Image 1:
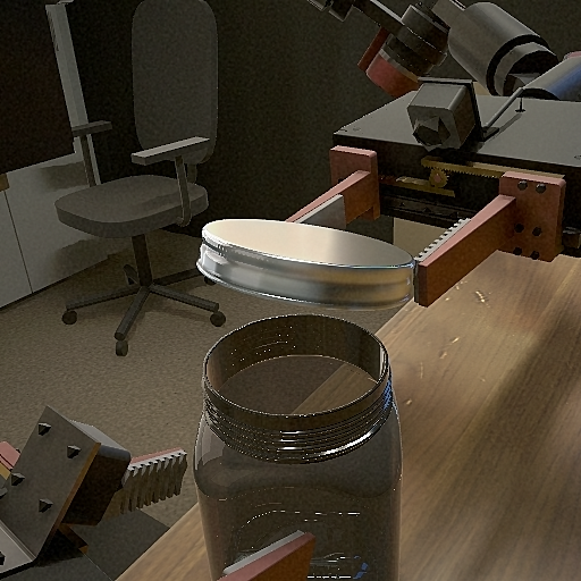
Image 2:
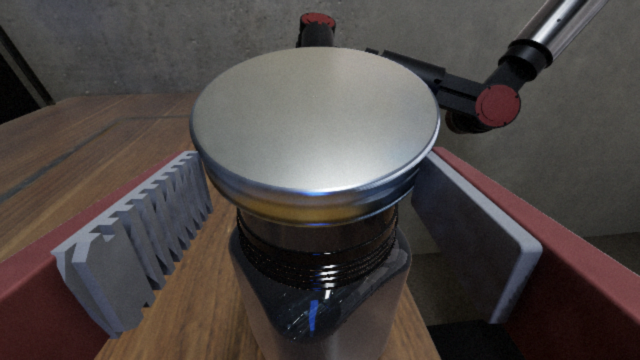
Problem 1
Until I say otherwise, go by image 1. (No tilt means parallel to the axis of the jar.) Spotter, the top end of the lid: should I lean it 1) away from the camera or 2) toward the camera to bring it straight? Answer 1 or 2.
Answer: 2

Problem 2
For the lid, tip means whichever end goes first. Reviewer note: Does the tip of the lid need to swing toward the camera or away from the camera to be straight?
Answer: The tip needs to swing 11.8° away from the camera.

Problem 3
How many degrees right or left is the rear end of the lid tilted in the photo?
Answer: 11.8° right.

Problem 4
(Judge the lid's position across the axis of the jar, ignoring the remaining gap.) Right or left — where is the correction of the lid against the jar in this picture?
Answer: Left

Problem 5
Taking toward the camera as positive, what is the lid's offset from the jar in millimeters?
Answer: -6 mm

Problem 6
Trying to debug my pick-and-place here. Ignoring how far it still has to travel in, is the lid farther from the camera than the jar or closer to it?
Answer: Farther
